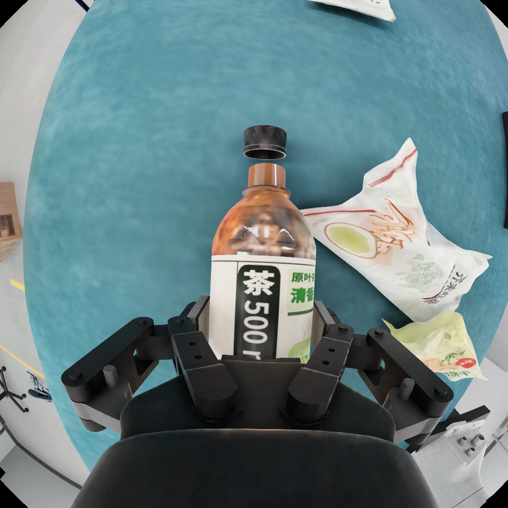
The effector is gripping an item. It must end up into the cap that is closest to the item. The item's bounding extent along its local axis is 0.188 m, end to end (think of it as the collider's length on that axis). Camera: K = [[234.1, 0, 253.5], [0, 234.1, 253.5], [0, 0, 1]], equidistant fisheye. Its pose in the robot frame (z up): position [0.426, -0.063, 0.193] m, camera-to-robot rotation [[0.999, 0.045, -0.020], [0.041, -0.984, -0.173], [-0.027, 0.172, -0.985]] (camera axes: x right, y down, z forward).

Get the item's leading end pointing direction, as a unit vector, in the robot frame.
[0.00, 0.97, -0.25]

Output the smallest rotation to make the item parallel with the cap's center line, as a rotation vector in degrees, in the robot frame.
[14, 0, 0]

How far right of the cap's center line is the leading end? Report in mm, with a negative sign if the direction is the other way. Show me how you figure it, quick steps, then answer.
Leading end at [267, 170], cap at [264, 154]
Gap along the axis ≈ 11.4 mm
Pushed straight in, it lands at [267, 155]
Its miss has a component of 3.2 px right
Scale that way ≈ 1.45 px/mm
Offset = 3.2 / 1.45 = 2.2 mm
Answer: 2.2

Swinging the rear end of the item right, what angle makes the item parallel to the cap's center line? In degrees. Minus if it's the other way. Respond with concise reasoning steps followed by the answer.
Leading end at [267, 170]
50 mm back along its center line: [264, 243]
If it were straight, that would be at [263, 243]
The difference has a component of 0.3 px right
At about 1.5 px/mm, that's 0.3 / 1.5 = 0.2 mm
Its rear end leans asin(0.2 / 50) = 0° that way
Answer: 0

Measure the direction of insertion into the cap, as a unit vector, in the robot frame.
[0.00, 1.00, 0.00]

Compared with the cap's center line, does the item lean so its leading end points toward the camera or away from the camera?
away

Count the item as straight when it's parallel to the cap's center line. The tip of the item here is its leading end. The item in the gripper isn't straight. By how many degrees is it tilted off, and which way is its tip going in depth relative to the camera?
14°, tip away from the camera

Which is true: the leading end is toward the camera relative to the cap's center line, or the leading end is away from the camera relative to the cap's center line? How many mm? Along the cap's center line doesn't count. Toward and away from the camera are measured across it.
Unclear from this view: somewhere between 7.0 mm toward and 5.0 mm away. A closer look or another angle would help.

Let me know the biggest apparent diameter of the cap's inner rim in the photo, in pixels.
40 px

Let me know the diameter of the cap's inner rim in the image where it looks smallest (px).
10 px

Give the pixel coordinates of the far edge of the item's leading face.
[266, 177]

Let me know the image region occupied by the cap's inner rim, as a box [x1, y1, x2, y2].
[244, 149, 284, 159]

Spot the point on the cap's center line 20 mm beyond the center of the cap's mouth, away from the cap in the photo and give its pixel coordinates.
[263, 182]

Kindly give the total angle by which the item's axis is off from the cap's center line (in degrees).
14°
